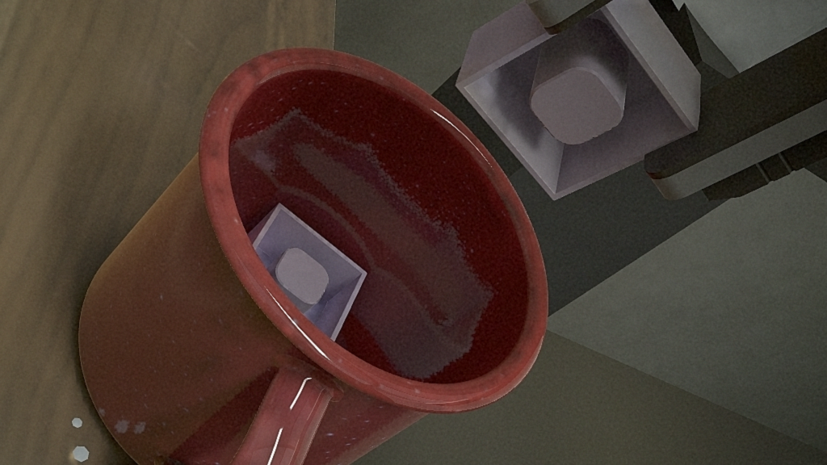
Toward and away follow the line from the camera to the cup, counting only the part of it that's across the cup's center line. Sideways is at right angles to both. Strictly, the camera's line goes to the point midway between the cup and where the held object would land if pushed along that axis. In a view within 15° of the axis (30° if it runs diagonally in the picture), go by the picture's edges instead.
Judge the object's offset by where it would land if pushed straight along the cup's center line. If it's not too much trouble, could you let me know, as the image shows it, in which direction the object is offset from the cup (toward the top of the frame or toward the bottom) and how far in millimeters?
Toward the bottom of the frame, 0.9 mm
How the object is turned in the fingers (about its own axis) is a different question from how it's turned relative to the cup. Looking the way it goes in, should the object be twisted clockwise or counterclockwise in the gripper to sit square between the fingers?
It should be twisted clockwise in the gripper.
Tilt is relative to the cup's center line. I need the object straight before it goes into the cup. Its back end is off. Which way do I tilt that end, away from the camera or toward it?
Toward the camera.
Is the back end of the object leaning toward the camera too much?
No
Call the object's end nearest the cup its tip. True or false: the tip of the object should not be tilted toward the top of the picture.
True
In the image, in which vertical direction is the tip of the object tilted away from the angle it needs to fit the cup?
Up
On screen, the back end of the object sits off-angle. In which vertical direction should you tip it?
Up
